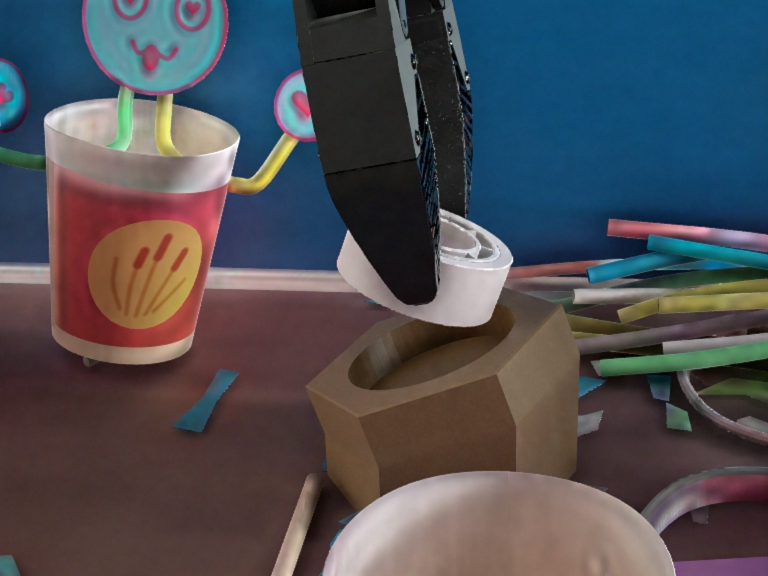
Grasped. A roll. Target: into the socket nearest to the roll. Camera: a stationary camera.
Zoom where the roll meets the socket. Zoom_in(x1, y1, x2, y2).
zoom_in(260, 150, 620, 510)
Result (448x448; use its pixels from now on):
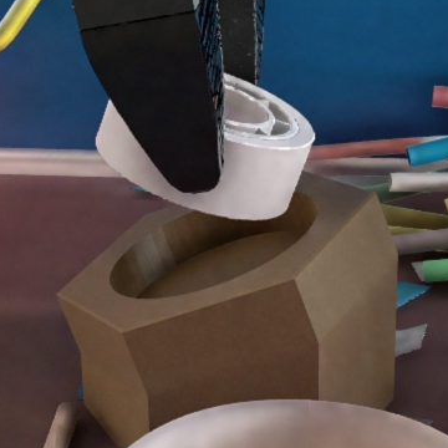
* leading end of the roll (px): (192, 172)
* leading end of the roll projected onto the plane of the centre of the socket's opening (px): (219, 243)
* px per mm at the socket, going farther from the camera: 1.3

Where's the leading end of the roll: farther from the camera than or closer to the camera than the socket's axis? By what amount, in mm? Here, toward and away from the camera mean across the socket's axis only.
closer, 2.8 mm
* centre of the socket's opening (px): (212, 242)

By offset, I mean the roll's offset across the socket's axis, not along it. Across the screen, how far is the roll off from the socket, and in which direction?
1.7 mm to the right

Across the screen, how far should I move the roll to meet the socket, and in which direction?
1.7 mm to the left
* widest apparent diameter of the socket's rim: 221 px
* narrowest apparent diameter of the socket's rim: 77 px

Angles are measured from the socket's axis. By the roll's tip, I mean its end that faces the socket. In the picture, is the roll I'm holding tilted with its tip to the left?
Yes

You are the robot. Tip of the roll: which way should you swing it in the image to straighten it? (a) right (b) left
a
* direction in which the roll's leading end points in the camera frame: [-0.32, 0.89, 0.34]
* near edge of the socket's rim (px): (227, 281)
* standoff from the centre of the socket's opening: 21.0 mm
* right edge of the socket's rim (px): (315, 202)

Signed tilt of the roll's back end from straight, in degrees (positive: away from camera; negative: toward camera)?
-7°
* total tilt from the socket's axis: 39°
